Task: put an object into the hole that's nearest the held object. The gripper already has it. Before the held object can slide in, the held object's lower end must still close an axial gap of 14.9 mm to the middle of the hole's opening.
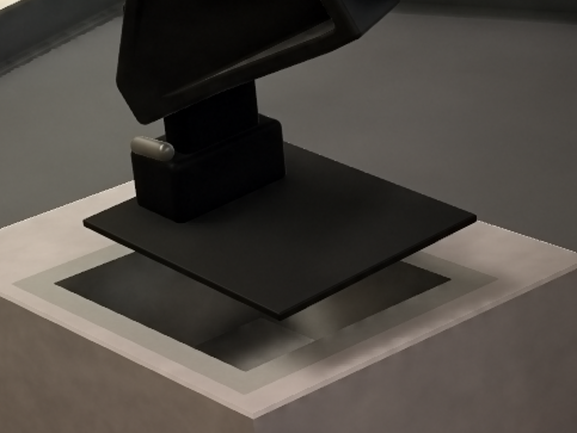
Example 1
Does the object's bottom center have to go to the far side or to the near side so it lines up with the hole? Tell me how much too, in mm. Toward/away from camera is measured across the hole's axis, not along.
2.7 mm to the far side
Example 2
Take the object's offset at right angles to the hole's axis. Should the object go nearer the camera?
No
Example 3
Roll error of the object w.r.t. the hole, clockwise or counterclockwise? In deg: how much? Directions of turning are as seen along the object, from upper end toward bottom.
0°
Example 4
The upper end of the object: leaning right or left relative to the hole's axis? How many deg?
1° left
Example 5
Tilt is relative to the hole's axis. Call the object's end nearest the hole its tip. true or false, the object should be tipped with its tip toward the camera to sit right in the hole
true
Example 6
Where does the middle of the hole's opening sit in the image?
(248, 281)
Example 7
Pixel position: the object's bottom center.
(276, 224)
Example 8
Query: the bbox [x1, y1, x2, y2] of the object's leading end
[82, 142, 477, 322]
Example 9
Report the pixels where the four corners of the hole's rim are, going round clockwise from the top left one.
(52, 283), (250, 206), (452, 279), (245, 372)
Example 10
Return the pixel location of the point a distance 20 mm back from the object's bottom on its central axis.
(268, 146)
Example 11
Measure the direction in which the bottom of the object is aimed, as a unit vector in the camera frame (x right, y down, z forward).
[0.11, 0.88, 0.46]
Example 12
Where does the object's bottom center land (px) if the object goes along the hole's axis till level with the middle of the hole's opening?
(281, 282)
